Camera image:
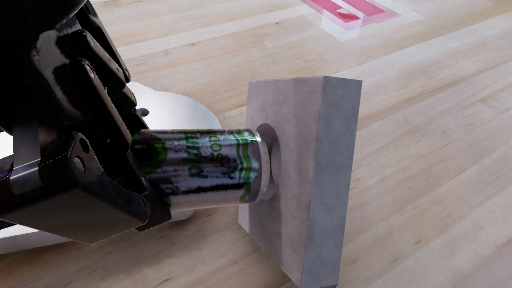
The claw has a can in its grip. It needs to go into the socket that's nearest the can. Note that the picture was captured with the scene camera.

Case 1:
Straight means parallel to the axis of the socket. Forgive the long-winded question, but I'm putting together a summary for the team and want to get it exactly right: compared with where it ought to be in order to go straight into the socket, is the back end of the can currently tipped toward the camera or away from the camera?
Away

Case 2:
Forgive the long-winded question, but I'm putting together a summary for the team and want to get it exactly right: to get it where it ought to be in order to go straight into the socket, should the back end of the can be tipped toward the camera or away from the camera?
Toward

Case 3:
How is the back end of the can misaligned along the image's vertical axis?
Tilted down

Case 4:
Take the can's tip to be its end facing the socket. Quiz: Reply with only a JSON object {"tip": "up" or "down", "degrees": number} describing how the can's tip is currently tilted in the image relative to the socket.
{"tip": "up", "degrees": 3}

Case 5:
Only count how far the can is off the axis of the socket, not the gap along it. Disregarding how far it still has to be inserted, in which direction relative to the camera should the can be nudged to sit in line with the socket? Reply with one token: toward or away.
toward
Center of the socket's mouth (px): (263, 161)
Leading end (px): (257, 164)
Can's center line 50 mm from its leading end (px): (187, 169)
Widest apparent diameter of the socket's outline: 76 px
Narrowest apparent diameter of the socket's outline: 33 px
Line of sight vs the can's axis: 68°
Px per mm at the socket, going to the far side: 0.6
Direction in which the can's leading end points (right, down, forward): [0.93, -0.03, 0.37]
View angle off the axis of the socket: 65°
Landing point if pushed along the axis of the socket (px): (261, 164)
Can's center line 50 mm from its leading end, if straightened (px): (188, 165)
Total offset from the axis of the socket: 3.8 mm
